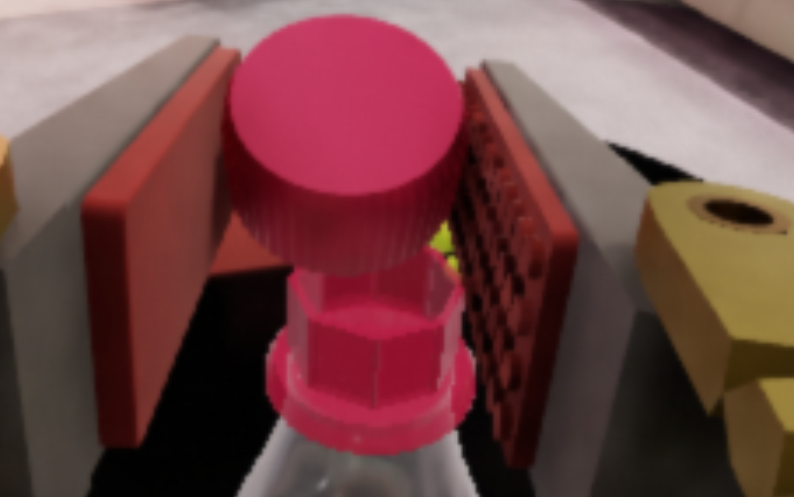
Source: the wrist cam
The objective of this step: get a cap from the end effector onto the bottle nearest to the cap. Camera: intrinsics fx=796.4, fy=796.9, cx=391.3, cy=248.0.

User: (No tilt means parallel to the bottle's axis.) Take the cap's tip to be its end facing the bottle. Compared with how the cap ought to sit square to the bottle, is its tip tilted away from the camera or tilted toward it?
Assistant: Away from the camera

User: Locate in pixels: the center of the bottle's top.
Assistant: (377, 281)

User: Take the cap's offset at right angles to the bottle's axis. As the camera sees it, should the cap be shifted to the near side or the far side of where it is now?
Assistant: the near side

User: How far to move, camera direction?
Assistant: 5 mm toward the camera.

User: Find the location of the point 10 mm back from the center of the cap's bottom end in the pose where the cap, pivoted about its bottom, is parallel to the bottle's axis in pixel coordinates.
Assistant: (345, 107)

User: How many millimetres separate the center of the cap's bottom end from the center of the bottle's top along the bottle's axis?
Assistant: 14 mm

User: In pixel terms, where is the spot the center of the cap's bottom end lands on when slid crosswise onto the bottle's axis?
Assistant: (383, 197)

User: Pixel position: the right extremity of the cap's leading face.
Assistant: (455, 184)

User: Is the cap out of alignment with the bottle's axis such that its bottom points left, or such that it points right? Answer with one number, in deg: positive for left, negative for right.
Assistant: 1

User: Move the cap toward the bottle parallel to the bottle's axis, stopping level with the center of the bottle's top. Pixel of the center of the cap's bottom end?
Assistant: (340, 259)

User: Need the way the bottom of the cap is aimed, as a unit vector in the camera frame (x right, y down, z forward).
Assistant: [-0.08, 0.50, 0.86]

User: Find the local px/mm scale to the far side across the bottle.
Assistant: 4.3

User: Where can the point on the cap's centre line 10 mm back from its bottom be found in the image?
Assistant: (345, 130)

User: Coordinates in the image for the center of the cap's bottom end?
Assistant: (343, 176)
